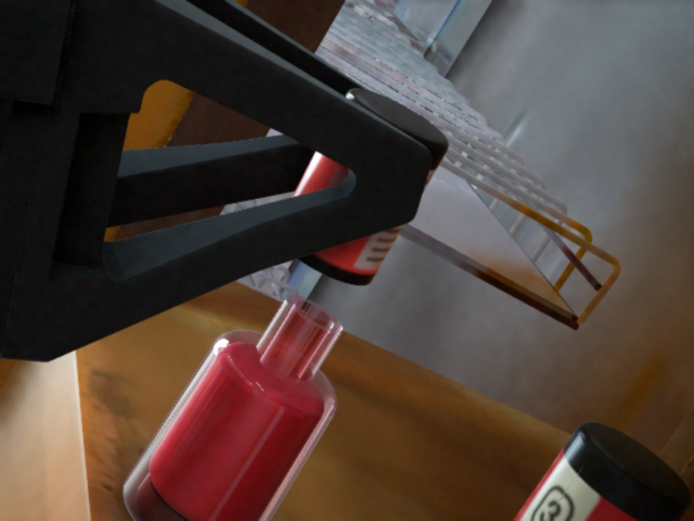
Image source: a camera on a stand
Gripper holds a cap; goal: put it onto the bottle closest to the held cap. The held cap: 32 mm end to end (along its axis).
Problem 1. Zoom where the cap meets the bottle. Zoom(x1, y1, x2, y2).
zoom(70, 20, 450, 400)
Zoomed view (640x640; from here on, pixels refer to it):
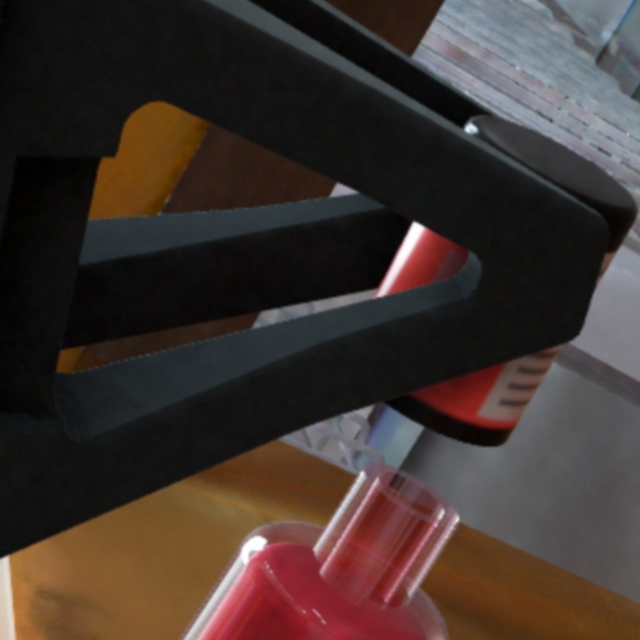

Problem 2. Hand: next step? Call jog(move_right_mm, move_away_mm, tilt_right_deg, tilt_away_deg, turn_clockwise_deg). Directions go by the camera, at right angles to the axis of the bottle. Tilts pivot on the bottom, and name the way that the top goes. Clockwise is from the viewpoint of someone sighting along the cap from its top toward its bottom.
jog(4.6, -5.0, 3, 3, 0)

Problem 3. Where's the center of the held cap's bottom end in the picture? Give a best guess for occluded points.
(426, 395)

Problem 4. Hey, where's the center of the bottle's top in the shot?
(411, 494)

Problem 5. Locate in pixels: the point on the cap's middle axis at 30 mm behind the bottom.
(549, 174)

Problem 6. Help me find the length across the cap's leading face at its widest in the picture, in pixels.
185 px

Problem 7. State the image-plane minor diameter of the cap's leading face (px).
56 px

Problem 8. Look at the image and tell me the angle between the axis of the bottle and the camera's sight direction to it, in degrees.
73°

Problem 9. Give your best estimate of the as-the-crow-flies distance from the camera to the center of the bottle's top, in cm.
28.1 cm

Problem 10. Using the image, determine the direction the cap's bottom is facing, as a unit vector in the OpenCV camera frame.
[-0.47, 0.83, 0.30]

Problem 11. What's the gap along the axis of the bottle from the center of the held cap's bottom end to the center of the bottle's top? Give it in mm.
9.7 mm

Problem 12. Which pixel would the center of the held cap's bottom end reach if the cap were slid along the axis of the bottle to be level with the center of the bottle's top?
(384, 462)
